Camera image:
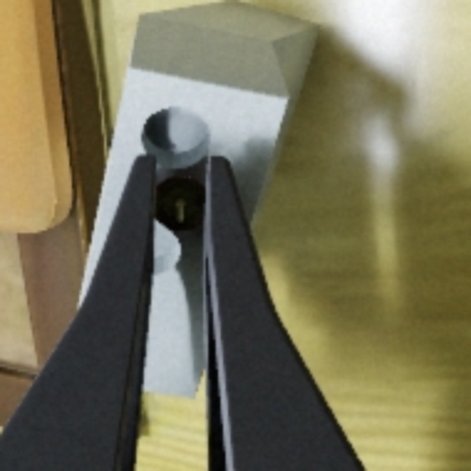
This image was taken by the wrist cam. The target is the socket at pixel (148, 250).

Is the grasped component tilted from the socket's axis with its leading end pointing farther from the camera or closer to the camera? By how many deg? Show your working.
If it were straight, the grasped component would be seen about 31° from end-on
It's seen about 23° from end-on
Its tail end leans 31 - 23 = 8° closer to the camera, so its leading end points farther from the camera
Final answer: farther, 8°
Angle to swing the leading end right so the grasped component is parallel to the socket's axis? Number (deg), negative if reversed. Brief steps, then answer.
Leading end at (180, 198)
10 mm back along its center line: (180, 221)
If it were straight, that would be at (180, 228)
The difference has a component of 0.4 px left
At about 5.83 px/mm, that's 0.4 / 5.83 = 0.1 mm
Its tail end leans asin(0.1 / 10) = 1° that way, so its leading end points right
Final answer: -1
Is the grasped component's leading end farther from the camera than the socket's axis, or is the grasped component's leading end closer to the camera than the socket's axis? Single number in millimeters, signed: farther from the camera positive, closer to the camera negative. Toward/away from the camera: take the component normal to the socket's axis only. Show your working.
Leading end at (180, 198), socket at (148, 250)
Gap along the axis ≈ 3.1 mm
Pushed straight in, it lands at (180, 190)
Its miss has a component of 60.9 px closer to the camera
Scale that way ≈ 4.33 px/mm
Offset = 60.9 / 4.33 = 14.1 mm
Final answer: -14.1
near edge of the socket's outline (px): (149, 223)
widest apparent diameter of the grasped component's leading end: 55 px
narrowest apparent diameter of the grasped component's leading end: 50 px
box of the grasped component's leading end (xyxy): [153, 173, 208, 223]
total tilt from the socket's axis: 8°
